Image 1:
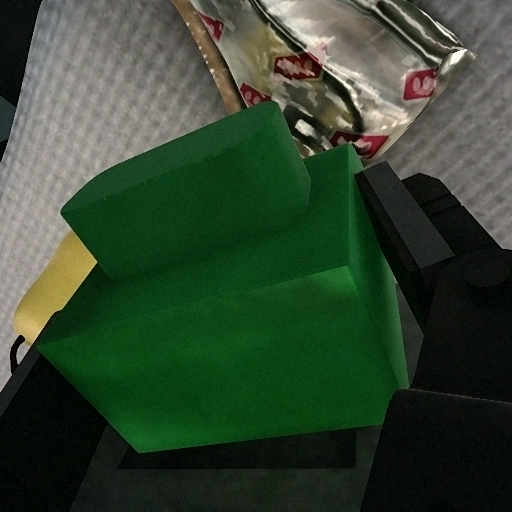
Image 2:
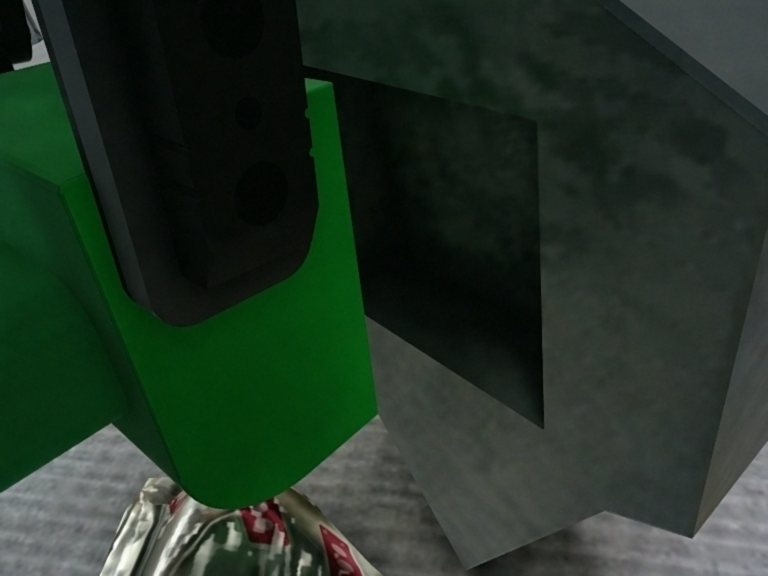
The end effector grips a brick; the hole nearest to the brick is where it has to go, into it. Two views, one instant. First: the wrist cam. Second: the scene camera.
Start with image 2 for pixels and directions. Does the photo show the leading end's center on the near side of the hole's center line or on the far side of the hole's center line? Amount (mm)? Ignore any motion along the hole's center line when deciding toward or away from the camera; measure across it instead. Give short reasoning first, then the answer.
Image 2: leading end at [240, 226], hole at [404, 239]
Image 1: leading end at [276, 334], hole at [251, 379]
Let g be the gap along the axis, d the offset away from image 2's camera, and s the offset downward in image 2
s ≈ -18.1 mm
In image 2 it looks 24.7 mm out along the axis: 0.86 g + 0.5 d + 0.04 s = 24.7
In image 1 it looks 10.4 mm across the axis (right is positive): 0.99 d - 0.12 s = 10.4
Solving: g = 24.7 mm, d = 8.3 mm
Answer: 8.3 mm to the far side
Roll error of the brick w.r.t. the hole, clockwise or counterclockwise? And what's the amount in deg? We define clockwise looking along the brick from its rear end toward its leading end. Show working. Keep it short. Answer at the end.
Across its leading end, its midline runs from [199, 61] to [271, 350]
Matched to the hole, that would run from [199, 61] to [271, 350]
So it's rolled about 0°
Answer: 0°
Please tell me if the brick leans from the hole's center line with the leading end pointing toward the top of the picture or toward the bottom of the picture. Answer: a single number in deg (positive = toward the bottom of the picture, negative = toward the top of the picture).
1
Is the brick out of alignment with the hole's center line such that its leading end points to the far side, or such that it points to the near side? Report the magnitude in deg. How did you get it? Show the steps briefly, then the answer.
If it were straight, the brick would be seen about 72° from end-on
It's seen about 63° from end-on
Its rear end leans 72 - 63 = 9° to the near side, so its leading end points to the far side
Answer: 9° to the far side
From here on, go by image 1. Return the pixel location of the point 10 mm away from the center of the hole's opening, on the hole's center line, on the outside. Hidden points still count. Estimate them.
[241, 355]
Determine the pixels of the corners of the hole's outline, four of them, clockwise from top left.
[190, 327], [357, 307], [355, 468], [117, 469]
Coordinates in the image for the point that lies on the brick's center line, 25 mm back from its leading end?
[234, 261]
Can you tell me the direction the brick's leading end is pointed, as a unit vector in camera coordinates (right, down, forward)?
[0.42, 0.77, 0.48]
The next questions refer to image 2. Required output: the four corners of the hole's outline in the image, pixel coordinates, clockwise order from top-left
[271, 57], [536, 120], [544, 430], [339, 298]
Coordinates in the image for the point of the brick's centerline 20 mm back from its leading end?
[146, 273]
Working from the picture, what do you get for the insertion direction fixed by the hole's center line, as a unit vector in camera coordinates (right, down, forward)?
[0.74, -0.50, 0.44]
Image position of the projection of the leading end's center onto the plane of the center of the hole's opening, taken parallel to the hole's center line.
[342, 171]
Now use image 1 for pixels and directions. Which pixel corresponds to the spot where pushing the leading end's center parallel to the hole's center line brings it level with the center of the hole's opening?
[299, 401]
